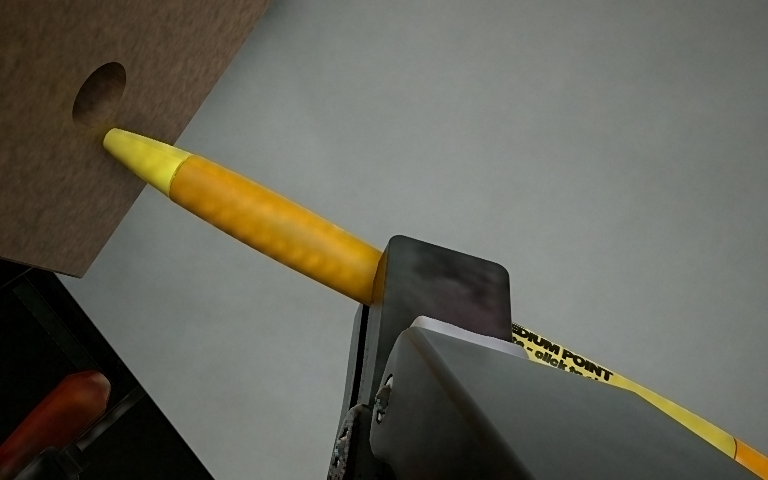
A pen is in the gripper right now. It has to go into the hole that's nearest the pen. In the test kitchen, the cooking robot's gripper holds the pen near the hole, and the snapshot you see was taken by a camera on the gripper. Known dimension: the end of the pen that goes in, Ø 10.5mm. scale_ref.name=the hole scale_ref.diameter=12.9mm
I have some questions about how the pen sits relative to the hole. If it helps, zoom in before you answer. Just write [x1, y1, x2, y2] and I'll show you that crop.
[30, 0, 300, 270]
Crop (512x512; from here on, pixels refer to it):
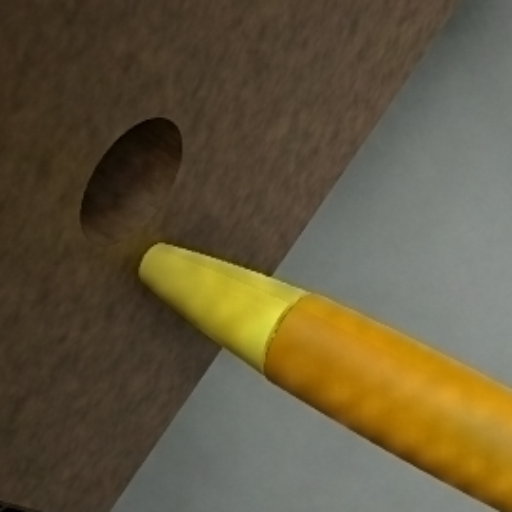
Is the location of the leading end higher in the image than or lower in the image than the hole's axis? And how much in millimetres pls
5.2 mm lower
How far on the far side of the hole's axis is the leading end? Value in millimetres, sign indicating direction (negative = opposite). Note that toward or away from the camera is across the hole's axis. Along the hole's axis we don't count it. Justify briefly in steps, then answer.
Leading end at [151, 261], hole at [132, 182]
Gap along the axis ≈ 0.4 mm
Pushed straight in, it lands at [147, 259]
Its miss has a component of 54.6 px farther from the camera
Scale that way ≈ 5.45 px/mm
Offset = 54.6 / 5.45 = 10.0 mm
=> 10.0
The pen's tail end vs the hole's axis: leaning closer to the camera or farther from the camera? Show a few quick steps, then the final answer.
If it were straight, the pen would be seen about 63° from end-on
It's seen about 65° from end-on
Its tail end leans 65 - 63 = 2° farther from the camera, so its leading end points closer to the camera
=> farther
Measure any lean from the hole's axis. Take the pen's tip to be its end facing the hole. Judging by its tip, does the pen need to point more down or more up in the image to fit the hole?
up
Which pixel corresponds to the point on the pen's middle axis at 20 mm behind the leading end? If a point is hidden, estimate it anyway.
[331, 358]
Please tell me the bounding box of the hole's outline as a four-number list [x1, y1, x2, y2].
[80, 117, 182, 245]
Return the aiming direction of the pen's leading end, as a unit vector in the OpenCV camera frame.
[-0.88, -0.47, 0.09]
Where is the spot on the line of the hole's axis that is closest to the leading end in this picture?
[136, 185]
